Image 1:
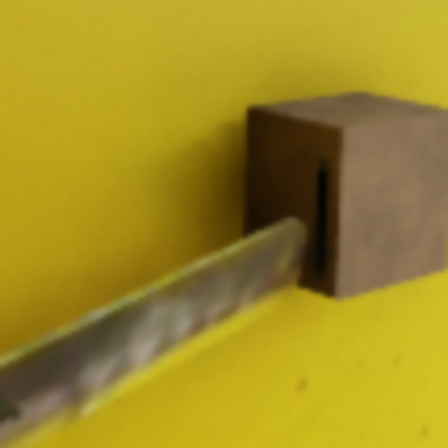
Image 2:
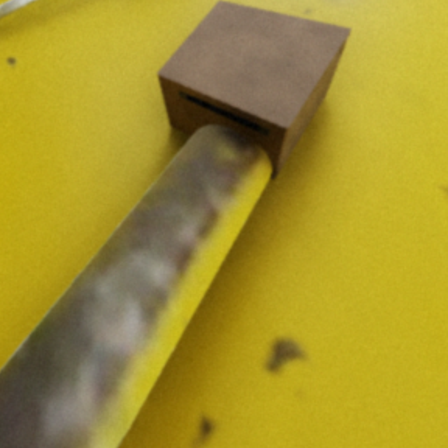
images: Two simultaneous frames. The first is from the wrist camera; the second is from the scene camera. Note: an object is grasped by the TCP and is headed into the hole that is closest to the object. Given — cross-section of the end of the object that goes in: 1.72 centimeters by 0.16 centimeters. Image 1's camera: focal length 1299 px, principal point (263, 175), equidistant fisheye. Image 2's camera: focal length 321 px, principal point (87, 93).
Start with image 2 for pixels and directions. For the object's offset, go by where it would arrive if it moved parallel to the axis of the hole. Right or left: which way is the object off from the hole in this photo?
It's off to the right.

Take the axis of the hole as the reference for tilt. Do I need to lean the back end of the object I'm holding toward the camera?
No.

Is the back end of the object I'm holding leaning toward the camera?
Yes.

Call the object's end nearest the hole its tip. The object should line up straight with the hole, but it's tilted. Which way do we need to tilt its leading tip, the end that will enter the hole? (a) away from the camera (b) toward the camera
b

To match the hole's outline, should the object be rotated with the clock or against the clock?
against
